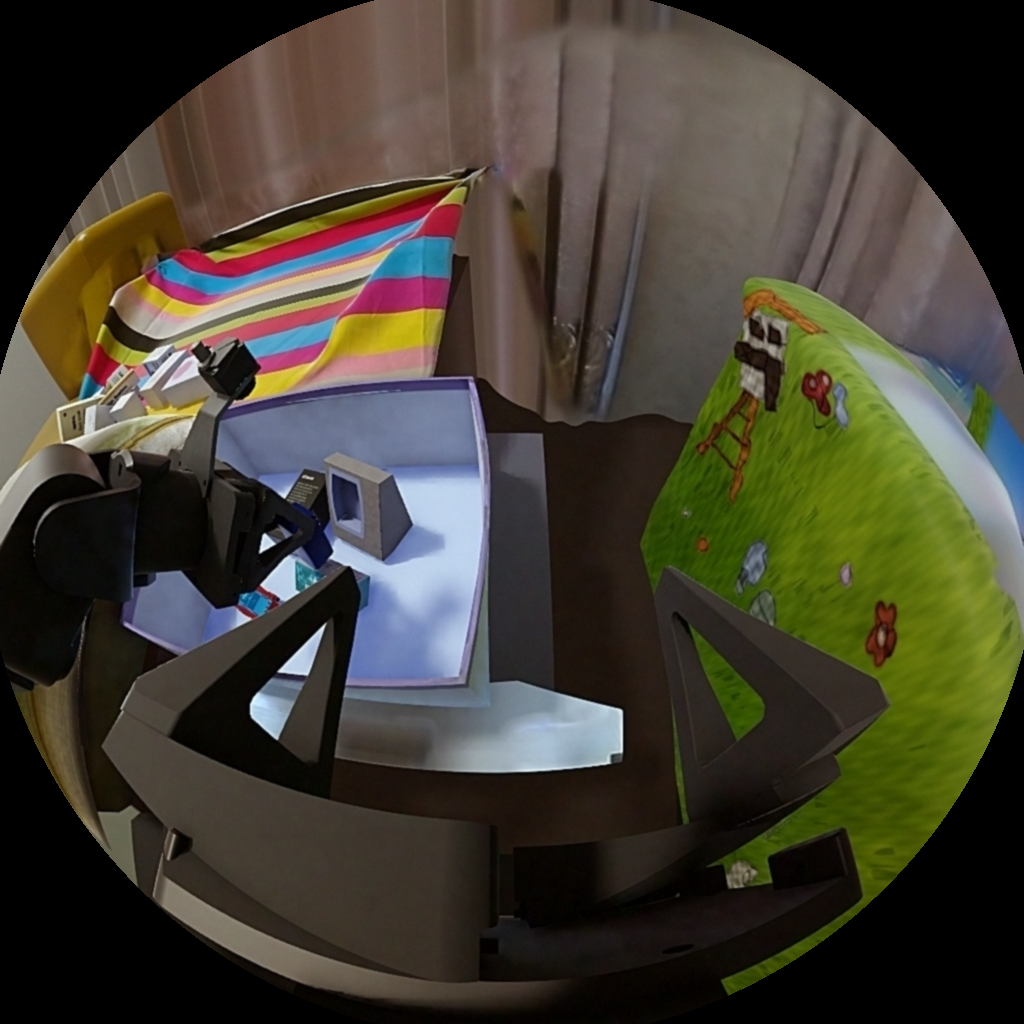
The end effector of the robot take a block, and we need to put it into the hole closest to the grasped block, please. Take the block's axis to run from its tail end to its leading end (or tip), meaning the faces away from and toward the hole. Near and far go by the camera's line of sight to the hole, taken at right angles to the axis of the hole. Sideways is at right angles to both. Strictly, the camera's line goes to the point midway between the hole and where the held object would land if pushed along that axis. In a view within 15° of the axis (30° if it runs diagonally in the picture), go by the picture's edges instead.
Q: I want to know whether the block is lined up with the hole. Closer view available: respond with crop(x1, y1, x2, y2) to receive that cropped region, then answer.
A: crop(270, 440, 400, 570)
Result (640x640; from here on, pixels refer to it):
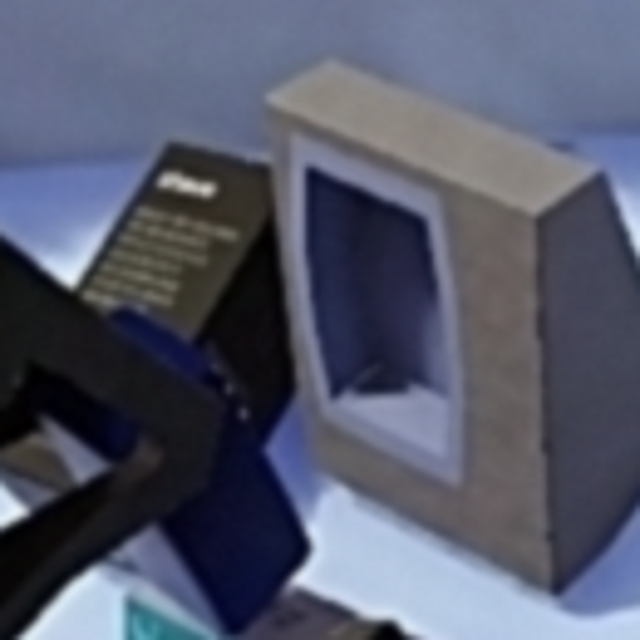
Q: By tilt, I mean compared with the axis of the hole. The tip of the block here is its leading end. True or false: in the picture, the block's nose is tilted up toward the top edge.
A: True
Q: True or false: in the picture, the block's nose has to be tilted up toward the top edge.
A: False
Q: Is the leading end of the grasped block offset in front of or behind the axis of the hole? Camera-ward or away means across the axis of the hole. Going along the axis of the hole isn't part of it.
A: In front
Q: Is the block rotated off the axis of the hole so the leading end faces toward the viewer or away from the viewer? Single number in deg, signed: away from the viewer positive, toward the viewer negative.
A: -14
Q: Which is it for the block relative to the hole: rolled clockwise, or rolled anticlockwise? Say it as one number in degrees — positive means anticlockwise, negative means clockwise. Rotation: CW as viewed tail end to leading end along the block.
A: 2
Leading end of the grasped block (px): x=222, y=428
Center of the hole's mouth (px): x=374, y=315
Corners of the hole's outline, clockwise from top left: x=296, y=159, x=436, y=221, x=454, y=464, x=322, y=397
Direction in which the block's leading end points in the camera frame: [0.46, -0.66, 0.60]
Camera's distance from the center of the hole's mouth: 33.9 cm
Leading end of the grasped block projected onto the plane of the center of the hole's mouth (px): x=383, y=309
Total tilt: 16°
